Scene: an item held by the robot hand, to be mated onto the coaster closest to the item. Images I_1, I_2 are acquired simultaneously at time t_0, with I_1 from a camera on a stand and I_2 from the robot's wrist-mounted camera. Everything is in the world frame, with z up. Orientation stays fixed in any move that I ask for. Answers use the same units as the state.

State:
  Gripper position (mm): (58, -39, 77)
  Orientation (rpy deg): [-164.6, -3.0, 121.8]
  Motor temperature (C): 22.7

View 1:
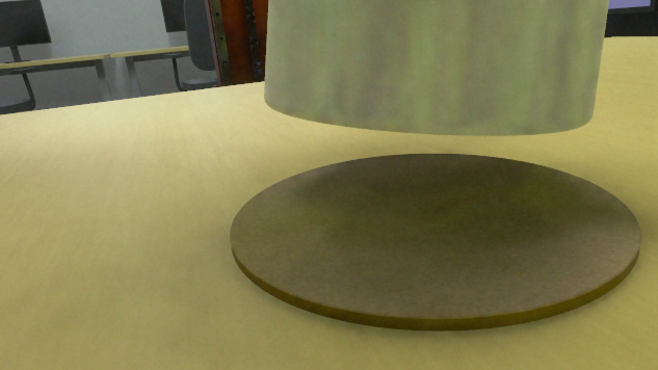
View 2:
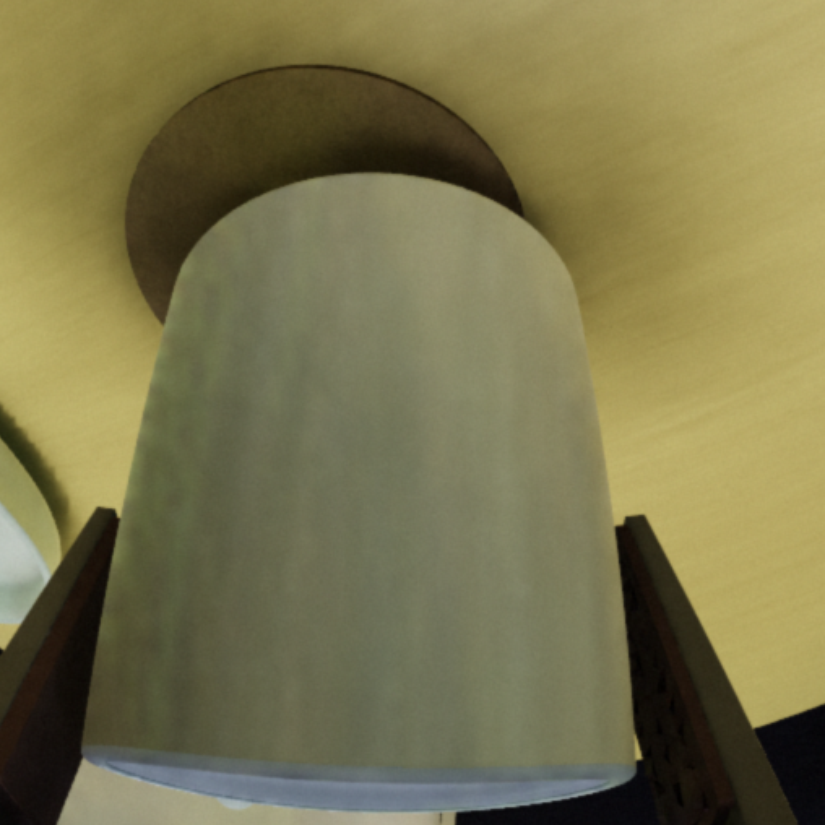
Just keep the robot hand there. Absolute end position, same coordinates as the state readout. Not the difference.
(58, -39, 77)

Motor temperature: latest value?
22.7 C
